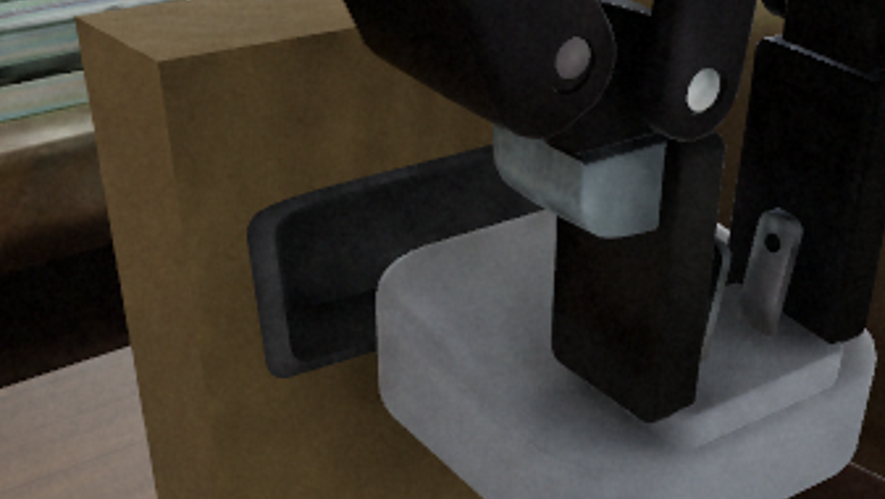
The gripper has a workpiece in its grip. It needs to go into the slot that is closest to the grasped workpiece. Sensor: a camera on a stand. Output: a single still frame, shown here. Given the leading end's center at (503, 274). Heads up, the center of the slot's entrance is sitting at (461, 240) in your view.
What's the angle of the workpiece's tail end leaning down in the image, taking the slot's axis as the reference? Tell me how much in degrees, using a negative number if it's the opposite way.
4

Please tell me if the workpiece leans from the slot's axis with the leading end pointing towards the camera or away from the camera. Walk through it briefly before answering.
If it were straight, the workpiece would be seen about 41° from end-on
It's seen about 46° from end-on
Its tail end leans 46 - 41 = 5° away from the camera, so its leading end points towards the camera
Answer: towards

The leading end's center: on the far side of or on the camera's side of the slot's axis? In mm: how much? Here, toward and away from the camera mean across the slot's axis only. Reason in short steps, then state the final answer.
Leading end at (503, 274), slot at (461, 240)
Gap along the axis ≈ 10.8 mm
Pushed straight in, it lands at (466, 253)
Its miss has a component of 10.6 px away from the camera
Scale that way ≈ 4.8 px/mm
Offset = 10.6 / 4.8 = 2.2 mm
Answer: far side, 2.2 mm
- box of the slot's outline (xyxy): [272, 123, 619, 366]
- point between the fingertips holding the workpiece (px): (704, 349)
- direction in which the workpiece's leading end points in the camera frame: [-0.61, -0.50, 0.61]
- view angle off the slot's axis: 39°
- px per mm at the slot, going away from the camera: 4.8
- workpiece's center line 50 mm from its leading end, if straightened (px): (714, 393)
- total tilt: 7°
